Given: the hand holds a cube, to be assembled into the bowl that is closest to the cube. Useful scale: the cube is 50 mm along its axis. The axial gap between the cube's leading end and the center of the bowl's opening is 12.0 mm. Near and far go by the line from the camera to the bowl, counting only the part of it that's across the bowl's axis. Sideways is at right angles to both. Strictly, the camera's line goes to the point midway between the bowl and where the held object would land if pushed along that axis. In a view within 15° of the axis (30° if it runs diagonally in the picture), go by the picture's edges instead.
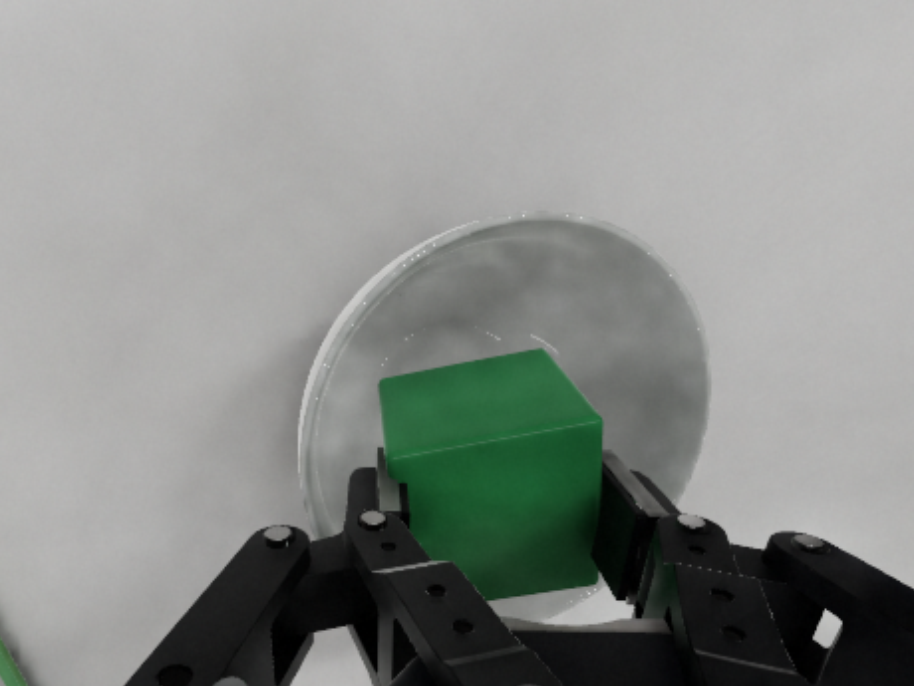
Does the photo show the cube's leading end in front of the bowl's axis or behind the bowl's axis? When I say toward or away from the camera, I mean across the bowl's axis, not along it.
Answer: In front

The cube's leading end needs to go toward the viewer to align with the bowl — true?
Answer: No

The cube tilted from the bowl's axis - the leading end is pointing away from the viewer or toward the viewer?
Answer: Away

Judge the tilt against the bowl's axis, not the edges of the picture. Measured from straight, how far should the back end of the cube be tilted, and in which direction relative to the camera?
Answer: 6.6°, away from the camera

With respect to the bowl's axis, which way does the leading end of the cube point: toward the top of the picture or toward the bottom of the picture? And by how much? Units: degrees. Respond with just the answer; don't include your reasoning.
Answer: Up, 13.8°

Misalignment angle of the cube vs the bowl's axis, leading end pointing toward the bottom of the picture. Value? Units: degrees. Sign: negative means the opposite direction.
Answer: -13.8

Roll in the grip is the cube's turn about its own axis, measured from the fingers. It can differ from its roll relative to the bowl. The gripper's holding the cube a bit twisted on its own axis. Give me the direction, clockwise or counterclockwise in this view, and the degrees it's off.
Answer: Counterclockwise, 10.6°

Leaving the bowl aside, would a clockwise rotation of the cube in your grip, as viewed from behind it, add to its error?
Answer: No

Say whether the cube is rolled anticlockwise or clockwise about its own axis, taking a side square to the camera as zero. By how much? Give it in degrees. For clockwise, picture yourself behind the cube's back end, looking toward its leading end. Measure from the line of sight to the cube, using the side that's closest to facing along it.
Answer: Clockwise, 12.7°

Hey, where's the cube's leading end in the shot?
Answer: [467, 436]

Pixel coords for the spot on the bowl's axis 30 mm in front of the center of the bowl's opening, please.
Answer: [562, 490]

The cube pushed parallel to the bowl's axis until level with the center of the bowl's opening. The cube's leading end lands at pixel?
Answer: [452, 424]

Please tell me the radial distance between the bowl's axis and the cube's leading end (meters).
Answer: 0.028 m
